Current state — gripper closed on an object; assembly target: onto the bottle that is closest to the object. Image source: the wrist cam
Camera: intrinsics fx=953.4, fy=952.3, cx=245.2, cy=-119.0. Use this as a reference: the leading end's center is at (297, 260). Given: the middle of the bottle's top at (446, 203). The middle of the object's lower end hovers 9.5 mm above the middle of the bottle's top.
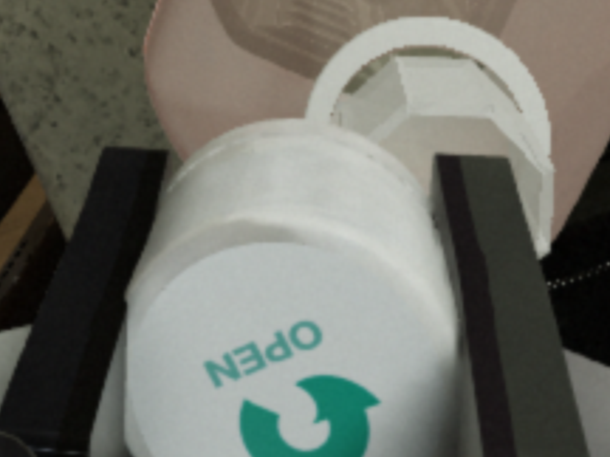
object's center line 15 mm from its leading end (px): (293, 343)
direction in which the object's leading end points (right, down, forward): [0.07, -0.10, 0.99]
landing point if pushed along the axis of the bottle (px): (299, 218)
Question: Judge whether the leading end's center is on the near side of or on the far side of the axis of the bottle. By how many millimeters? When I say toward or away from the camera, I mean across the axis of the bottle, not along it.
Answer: 1 mm to the far side
